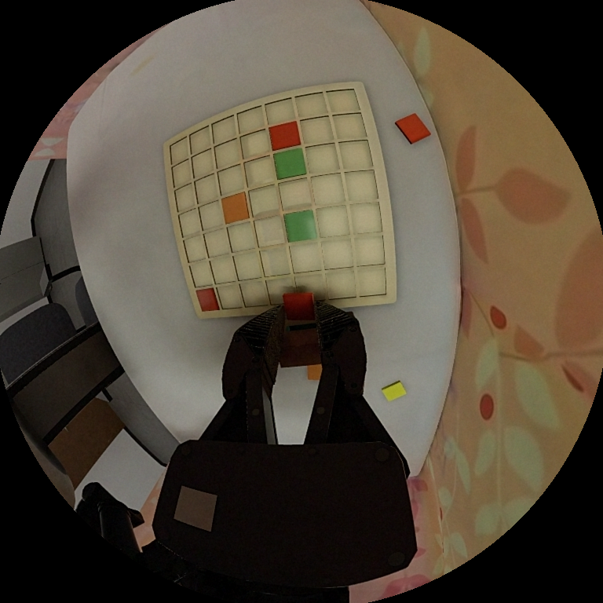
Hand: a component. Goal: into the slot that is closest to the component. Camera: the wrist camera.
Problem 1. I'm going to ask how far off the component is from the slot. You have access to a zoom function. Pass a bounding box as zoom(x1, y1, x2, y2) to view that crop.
zoom(250, 260, 350, 360)
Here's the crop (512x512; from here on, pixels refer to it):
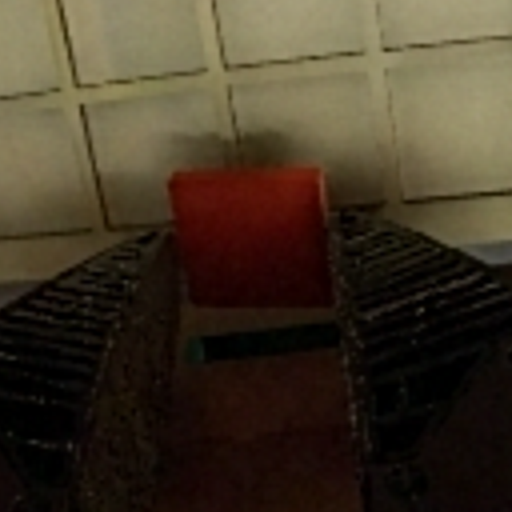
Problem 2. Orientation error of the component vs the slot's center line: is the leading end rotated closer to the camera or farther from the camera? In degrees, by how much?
farther, 10°
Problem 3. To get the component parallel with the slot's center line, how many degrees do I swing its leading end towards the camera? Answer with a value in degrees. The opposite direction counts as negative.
10
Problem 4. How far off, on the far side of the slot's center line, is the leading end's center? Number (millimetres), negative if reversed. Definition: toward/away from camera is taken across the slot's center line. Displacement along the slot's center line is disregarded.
0.8
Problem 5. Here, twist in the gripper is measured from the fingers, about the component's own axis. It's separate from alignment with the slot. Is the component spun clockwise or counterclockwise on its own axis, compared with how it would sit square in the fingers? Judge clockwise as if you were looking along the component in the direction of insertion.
clockwise
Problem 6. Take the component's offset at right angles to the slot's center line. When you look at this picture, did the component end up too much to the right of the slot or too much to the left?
left
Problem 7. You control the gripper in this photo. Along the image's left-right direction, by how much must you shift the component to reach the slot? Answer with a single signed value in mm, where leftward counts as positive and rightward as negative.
-2.5 mm
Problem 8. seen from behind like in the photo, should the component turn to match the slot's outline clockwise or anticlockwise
anticlockwise
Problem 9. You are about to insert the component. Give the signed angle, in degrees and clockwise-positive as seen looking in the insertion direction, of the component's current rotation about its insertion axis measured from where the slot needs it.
+10°
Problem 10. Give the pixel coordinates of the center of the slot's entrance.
(285, 339)
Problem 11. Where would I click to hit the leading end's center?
(264, 300)
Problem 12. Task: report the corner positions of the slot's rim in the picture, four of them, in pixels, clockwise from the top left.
(201, 337), (371, 317), (374, 341), (197, 362)
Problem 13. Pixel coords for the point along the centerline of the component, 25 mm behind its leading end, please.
(243, 175)
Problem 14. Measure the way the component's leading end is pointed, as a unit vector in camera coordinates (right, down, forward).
[0.14, 0.85, 0.51]
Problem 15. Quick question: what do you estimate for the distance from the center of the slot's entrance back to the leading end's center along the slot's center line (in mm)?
7.8 mm
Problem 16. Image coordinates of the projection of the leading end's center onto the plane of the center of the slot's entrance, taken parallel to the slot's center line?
(271, 340)
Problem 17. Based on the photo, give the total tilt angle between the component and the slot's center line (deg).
10°
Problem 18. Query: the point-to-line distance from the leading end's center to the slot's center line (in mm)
2.7 mm
